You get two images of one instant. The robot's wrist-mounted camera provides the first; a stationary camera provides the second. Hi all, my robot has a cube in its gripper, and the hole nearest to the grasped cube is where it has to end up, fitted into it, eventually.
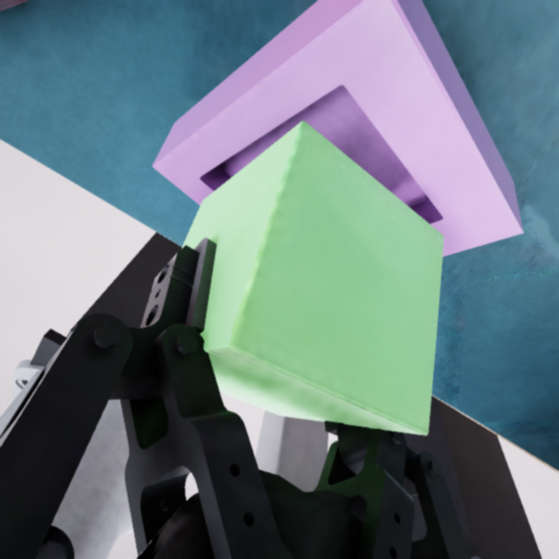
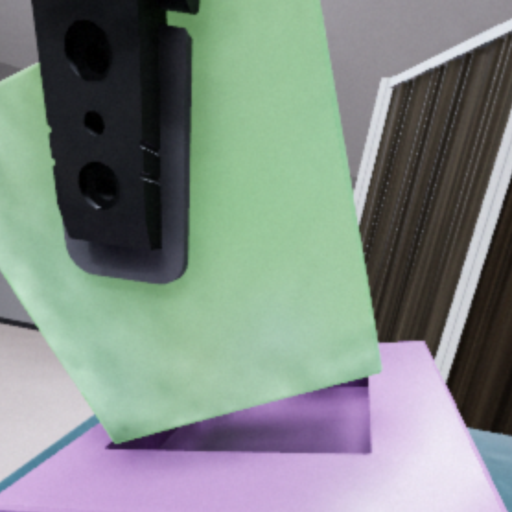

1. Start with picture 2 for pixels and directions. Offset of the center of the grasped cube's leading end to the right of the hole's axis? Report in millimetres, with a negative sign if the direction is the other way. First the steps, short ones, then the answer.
Leading end at (255, 363), hole at (260, 392)
Gap along the axis ≈ 10.1 mm
Pushed straight in, it lands at (260, 392)
Its miss has a component of 0.5 px to the left
Scale that way ≈ 2.98 px/mm
Offset = 0.5 / 2.98 = 0.2 mm
=> -0.2
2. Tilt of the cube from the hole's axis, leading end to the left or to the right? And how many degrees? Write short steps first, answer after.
Leading end at (255, 363)
50 mm back along its center line: (194, 197)
If it were straight, that would be at (225, 189)
The difference has a component of 33.0 px to the left
At about 3.72 px/mm, that's 33.0 / 3.72 = 8.9 mm
Its back end leans asin(8.9 / 50) = 10° that way, so its leading end points to the right
=> Right, 10 deg
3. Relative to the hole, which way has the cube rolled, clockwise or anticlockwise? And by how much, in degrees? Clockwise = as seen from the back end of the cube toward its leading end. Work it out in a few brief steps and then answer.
Across its leading end, its midline runs from (160, 391) to (359, 333)
Matched to the hole, that would run from (168, 383) to (361, 339)
So it's rolled about 10° anticlockwise
=> Anticlockwise, 10 deg
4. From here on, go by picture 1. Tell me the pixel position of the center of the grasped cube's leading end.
(314, 216)
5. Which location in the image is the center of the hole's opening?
(319, 198)
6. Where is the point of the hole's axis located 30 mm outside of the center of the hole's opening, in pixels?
(308, 256)
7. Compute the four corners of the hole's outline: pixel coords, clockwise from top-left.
(198, 178), (345, 80), (443, 219), (303, 268)
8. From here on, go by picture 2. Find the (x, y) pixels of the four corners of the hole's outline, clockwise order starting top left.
(99, 449), (207, 362), (370, 353), (370, 454)
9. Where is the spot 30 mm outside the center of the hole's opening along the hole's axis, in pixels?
(245, 302)
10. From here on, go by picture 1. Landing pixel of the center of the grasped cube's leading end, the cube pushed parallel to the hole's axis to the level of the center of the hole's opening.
(317, 197)
